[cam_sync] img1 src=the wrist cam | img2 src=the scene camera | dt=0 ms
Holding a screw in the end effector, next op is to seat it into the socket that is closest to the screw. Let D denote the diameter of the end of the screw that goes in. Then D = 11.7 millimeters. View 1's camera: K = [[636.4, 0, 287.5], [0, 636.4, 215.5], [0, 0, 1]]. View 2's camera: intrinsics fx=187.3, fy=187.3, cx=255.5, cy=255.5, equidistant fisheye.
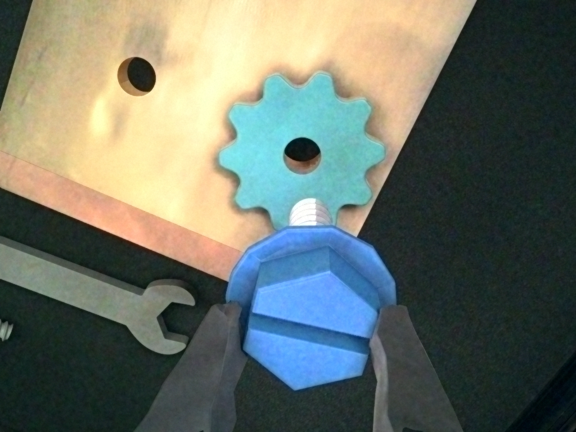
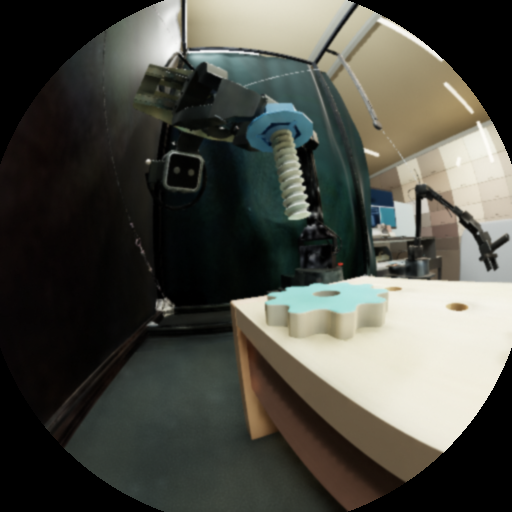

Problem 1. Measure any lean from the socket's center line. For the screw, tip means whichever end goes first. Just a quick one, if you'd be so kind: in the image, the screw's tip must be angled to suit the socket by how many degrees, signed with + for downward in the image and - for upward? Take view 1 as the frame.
+4°
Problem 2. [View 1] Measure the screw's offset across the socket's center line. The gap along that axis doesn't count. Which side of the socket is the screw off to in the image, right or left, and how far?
Right, 2.5 mm
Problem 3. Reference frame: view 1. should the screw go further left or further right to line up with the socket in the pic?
further left
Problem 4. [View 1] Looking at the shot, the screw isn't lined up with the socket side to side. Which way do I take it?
Left
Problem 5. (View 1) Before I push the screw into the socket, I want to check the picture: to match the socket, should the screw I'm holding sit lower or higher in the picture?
higher
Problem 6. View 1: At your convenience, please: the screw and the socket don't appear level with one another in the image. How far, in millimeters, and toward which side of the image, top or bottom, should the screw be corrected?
Toward the top, 9.1 mm
